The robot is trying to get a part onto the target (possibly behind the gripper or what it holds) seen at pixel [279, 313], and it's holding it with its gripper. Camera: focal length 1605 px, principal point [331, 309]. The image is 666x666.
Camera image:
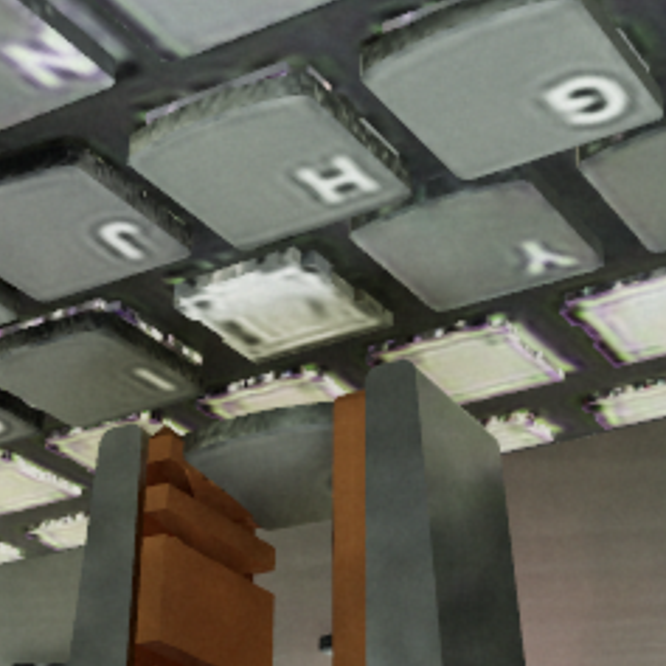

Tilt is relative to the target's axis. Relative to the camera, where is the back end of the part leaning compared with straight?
Toward the camera

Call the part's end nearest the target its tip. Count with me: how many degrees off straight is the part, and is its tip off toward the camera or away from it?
4 degrees, away from the camera.

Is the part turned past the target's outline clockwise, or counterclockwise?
clockwise

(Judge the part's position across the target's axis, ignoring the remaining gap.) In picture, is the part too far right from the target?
Yes
